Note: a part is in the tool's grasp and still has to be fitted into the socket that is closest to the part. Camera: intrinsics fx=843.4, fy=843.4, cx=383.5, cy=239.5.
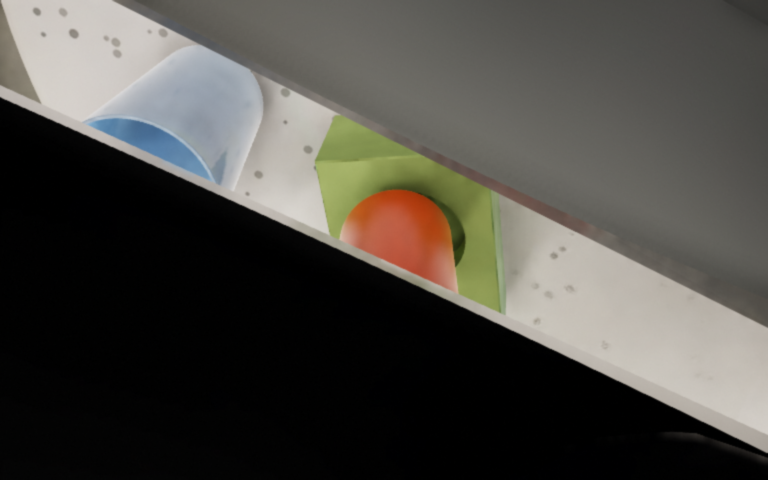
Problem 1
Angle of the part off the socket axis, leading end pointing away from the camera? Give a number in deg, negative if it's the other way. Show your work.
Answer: Leading end at (395, 239)
10 mm back along its center line: (397, 253)
If it were straight, that would be at (391, 257)
The difference has a component of 5.5 px toward the camera
At about 2.74 px/mm, that's 5.5 / 2.74 = 2.0 mm
Its tail end leans asin(2.0 / 10) = 12° that way, so its leading end points away from the camera
Answer: +12
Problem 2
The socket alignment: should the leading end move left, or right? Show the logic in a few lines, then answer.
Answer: Leading end at (395, 239), socket at (409, 239)
Gap along the axis ≈ 7.6 mm
Pushed straight in, it lands at (398, 226)
Its miss has a component of 13.3 px left
Scale that way ≈ 3.16 px/mm
Offset = 13.3 / 3.16 = 4.2 mm
Answer: Right
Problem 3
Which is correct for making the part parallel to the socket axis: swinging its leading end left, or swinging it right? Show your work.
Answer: Leading end at (395, 239)
10 mm back along its center line: (397, 253)
If it were straight, that would be at (391, 257)
The difference has a component of 5.1 px right
At about 3.36 px/mm, that's 5.1 / 3.36 = 1.5 mm
Its tail end leans asin(1.5 / 10) = 9° that way, so its leading end points left
Answer: Right
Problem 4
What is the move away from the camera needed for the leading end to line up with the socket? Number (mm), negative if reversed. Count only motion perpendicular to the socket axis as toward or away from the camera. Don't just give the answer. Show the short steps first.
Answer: Leading end at (395, 239), socket at (409, 239)
Gap along the axis ≈ 7.6 mm
Pushed straight in, it lands at (398, 226)
Its miss has a component of 10.6 px toward the camera
Scale that way ≈ 2.63 px/mm
Offset = 10.6 / 2.63 = 4.0 mm
Answer: +4.0
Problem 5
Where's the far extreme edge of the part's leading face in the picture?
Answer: (386, 288)
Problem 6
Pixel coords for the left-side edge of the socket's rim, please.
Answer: (354, 227)
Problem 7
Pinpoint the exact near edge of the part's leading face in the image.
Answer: (405, 188)
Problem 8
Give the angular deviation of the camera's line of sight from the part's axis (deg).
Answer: 24°
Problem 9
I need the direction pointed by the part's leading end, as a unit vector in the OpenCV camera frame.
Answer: [-0.04, -0.40, 0.91]
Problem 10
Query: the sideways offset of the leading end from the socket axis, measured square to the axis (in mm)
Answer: 5.8 mm
